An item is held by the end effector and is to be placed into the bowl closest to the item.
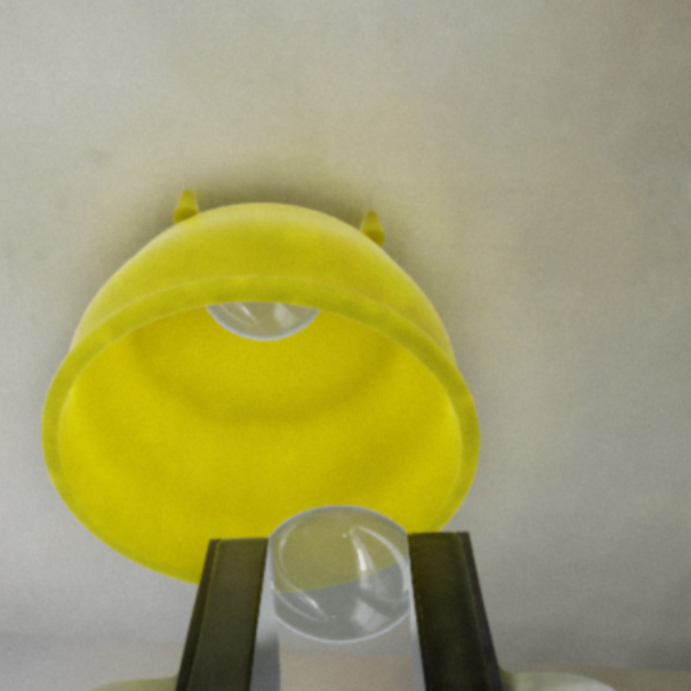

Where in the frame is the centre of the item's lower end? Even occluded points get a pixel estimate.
(338, 555)

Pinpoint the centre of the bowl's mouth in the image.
(256, 460)

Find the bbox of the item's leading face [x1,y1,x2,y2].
[263, 496, 416, 610]

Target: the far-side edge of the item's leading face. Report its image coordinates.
(336, 610)

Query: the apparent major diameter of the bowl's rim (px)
402 px

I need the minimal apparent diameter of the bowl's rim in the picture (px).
281 px

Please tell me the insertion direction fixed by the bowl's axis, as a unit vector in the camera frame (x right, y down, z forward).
[0.07, -0.67, 0.74]

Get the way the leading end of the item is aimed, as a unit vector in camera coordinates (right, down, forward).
[0.08, -0.56, 0.83]

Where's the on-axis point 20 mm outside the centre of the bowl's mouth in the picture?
(251, 580)

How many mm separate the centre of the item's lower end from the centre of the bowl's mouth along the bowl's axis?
16.3 mm

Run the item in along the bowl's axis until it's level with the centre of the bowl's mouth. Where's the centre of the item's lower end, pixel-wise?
(336, 459)

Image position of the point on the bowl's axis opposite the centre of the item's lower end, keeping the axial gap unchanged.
(252, 556)

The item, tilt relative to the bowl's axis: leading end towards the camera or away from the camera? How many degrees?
Away, 8.1 degrees

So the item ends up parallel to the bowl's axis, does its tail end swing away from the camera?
Yes

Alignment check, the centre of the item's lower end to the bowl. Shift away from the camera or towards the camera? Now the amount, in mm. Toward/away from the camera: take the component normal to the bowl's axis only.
Away, 0.5 mm

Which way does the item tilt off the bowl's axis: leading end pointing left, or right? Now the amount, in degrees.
Right, 0.5 degrees
